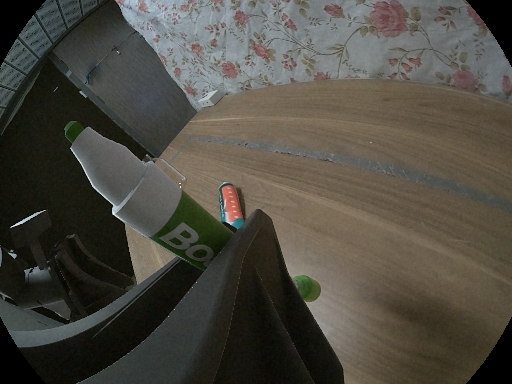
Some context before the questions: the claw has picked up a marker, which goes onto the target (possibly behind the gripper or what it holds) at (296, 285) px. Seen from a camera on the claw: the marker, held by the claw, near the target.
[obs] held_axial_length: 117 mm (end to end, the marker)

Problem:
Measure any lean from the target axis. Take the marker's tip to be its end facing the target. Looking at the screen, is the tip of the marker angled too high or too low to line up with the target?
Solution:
Too low
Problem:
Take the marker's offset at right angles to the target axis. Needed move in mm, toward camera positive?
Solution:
1.8 mm
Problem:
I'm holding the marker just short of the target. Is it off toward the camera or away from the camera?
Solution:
It's off away from the camera.
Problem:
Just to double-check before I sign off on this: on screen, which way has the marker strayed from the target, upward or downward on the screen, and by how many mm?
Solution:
Downward, 4.7 mm
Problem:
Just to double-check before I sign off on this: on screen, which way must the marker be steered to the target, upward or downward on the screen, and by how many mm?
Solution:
Upward, 4.7 mm
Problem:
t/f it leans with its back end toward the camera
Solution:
false
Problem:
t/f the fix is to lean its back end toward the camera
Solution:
true
